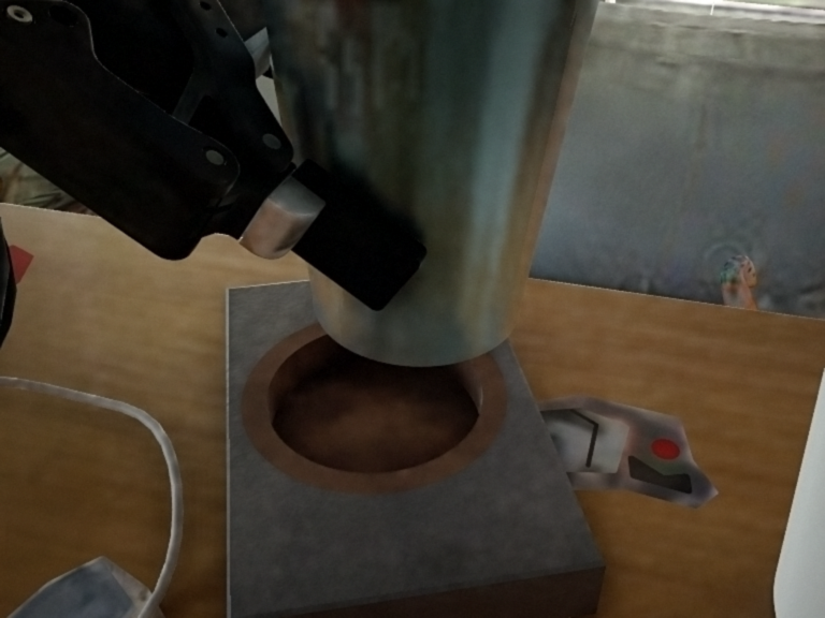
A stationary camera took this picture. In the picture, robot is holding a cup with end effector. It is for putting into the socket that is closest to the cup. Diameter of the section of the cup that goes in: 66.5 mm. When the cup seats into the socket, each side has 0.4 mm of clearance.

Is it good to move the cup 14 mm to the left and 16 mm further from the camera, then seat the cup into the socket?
Not yet. That move goes the wrong way. Move the cup 14 mm to the left and 16 mm nearer to the camera. Then slide it straight in.
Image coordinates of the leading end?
(417, 300)
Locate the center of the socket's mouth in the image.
(375, 391)
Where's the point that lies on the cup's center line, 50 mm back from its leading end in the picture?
(422, 153)
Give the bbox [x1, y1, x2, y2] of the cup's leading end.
[313, 244, 520, 367]
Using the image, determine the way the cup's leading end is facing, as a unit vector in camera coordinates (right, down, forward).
[-0.03, 0.80, 0.60]
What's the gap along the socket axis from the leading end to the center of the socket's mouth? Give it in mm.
23 mm
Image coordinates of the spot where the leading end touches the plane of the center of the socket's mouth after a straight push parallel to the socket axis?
(417, 357)
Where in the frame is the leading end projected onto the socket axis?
(372, 333)
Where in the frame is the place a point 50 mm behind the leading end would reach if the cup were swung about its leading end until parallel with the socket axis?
(417, 154)
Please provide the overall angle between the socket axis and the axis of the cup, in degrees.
1.9°
